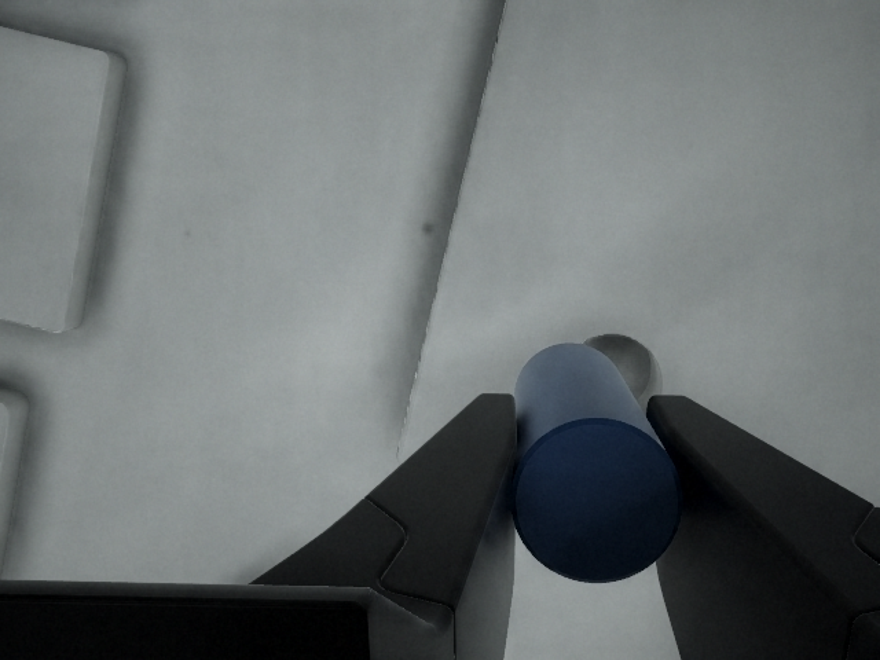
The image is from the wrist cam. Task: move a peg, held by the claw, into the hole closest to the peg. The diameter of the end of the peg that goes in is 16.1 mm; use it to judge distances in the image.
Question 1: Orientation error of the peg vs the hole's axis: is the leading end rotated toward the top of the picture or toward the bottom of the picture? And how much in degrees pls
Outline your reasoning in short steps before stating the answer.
Leading end at [569, 397]
30 mm back along its center line: [582, 448]
If it were straight, that would be at [581, 455]
The difference has a component of 7.1 px toward the top of the picture
At about 8.51 px/mm, that's 7.1 / 8.51 = 0.8 mm
Its tail end leans asin(0.8 / 30) = 2° that way, so its leading end points toward the bottom of the picture
So: Down, 2°

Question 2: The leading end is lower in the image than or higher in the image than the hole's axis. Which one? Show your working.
Leading end at [569, 397], hole at [610, 384]
Gap along the axis ≈ 21.6 mm
Pushed straight in, it lands at [563, 368]
Its miss has a component of 14.8 px toward the top of the picture
Scale that way ≈ 5.87 px/mm
Offset = 14.8 / 5.87 = 2.5 mm
So: Higher

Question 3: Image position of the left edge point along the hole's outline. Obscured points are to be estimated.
[559, 383]

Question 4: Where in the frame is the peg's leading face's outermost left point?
[513, 396]

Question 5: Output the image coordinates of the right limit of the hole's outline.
[662, 384]

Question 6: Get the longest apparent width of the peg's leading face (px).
111 px

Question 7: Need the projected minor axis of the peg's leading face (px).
108 px

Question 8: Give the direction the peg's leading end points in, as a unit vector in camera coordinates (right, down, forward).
[0.09, -0.13, 0.99]

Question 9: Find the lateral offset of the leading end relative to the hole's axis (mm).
8.3 mm
